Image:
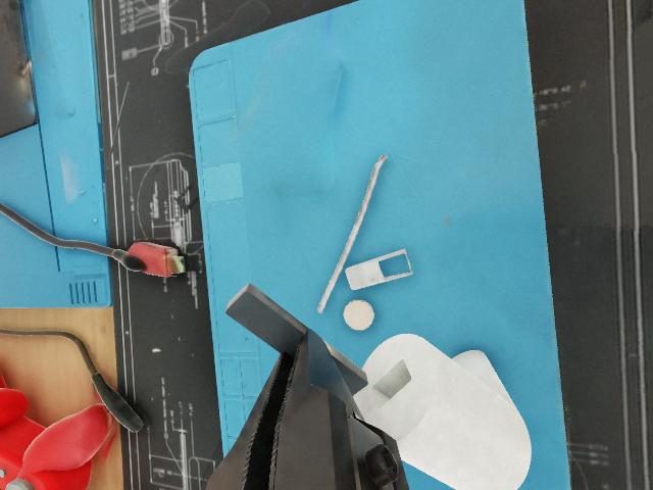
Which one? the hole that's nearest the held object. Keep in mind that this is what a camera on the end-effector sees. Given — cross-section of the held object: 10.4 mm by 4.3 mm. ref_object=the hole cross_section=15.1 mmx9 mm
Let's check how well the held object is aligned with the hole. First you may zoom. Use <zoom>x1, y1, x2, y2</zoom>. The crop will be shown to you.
<zoom>230, 280, 440, 490</zoom>
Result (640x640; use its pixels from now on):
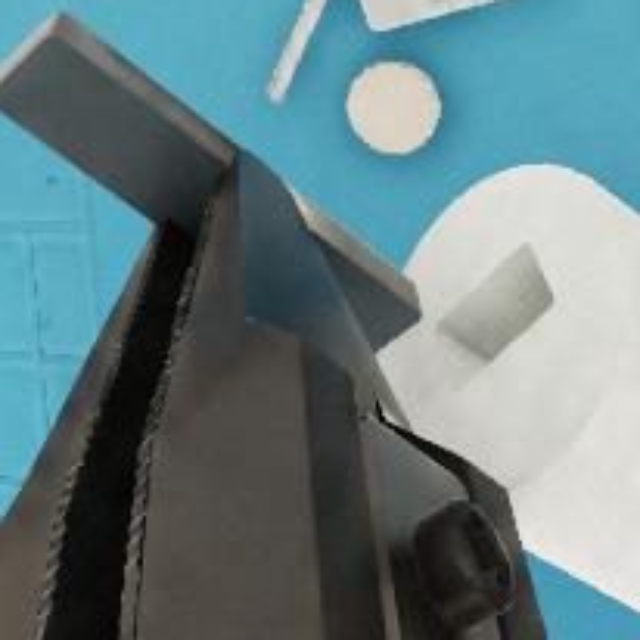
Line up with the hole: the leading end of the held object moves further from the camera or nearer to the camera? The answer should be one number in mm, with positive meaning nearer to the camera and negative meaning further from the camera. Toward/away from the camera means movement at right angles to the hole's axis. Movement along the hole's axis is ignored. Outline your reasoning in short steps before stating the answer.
Leading end at x=388, y=328, hole at x=491, y=315
Gap along the axis ≈ 7.4 mm
Pushed straight in, it lands at x=437, y=358
Its miss has a component of 29.9 px further from the camera
Scale that way ≈ 6.39 px/mm
Offset = 29.9 / 6.39 = 4.7 mm
So: 4.7
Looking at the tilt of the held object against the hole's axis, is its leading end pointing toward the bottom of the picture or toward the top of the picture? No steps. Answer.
Down
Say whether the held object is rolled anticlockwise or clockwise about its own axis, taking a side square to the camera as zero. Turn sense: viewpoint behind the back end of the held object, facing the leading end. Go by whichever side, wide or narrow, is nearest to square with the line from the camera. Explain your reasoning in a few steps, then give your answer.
Across its leading end, its midline runs from x=351, y=354 to x=425, y=302
Square to the camera, that would run from x=361, y=373 to x=414, y=284
So it's rolled about 34° clockwise
So: Clockwise
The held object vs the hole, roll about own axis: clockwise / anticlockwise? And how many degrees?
Clockwise, 4 degrees
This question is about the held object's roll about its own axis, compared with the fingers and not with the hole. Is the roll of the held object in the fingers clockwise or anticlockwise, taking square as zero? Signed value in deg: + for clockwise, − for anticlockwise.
1
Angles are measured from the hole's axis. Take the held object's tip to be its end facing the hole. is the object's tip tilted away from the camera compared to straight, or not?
yes
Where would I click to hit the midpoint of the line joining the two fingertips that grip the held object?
x=225, y=176
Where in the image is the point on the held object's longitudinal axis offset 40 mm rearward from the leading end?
x=100, y=113
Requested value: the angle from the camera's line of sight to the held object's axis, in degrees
51 degrees
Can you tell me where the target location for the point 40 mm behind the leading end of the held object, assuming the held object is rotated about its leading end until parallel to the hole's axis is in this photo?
x=74, y=136
